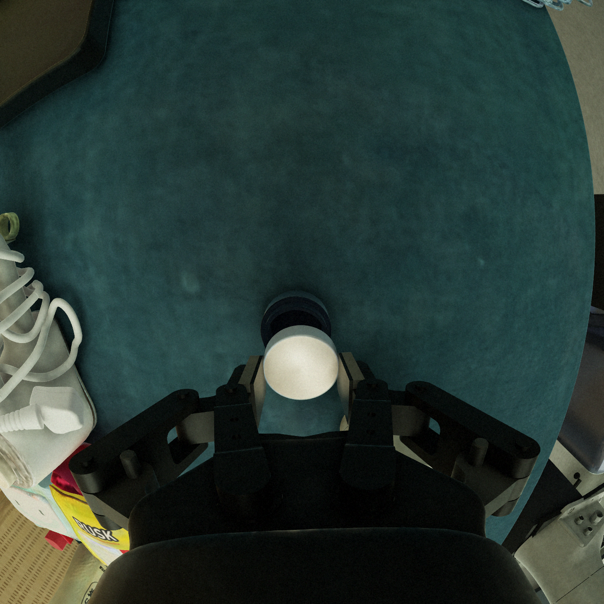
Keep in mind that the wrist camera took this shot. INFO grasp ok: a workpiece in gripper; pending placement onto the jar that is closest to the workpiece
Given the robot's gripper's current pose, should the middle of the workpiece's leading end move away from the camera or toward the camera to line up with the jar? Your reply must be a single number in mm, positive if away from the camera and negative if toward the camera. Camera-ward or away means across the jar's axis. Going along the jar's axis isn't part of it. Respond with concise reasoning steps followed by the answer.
Leading end at [300, 358], jar at [295, 338]
Gap along the axis ≈ 2.5 mm
Pushed straight on, it lands at [300, 356]
Its miss has a component of 17.9 px away from the camera
Scale that way ≈ 1.67 px/mm
Offset = 17.9 / 1.67 = 10.7 mm
So: -10.7
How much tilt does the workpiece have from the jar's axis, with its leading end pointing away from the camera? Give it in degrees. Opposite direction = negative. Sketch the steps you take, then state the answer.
Leading end at [300, 358]
10 mm back along its center line: [301, 367]
If it were straight, that would be at [300, 366]
The difference has a component of 1.4 px away from the camera
At about 1.71 px/mm, that's 1.4 / 1.71 = 0.8 mm
Its back end leans asin(0.8 / 10) = 5° that way, so its leading end points toward the camera
So: -5
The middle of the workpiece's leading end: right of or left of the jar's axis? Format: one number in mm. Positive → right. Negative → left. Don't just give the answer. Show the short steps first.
Leading end at [300, 358], jar at [295, 338]
Gap along the axis ≈ 2.5 mm
Pushed straight on, it lands at [300, 356]
Its miss has a component of 5.3 px right
Scale that way ≈ 1.81 px/mm
Offset = 5.3 / 1.81 = 2.9 mm
So: 2.9
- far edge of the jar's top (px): [295, 368]
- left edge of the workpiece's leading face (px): [264, 357]
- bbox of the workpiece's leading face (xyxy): [264, 325, 337, 388]
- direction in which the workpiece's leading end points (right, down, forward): [-0.02, -0.32, 0.95]
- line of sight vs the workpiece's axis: 30°
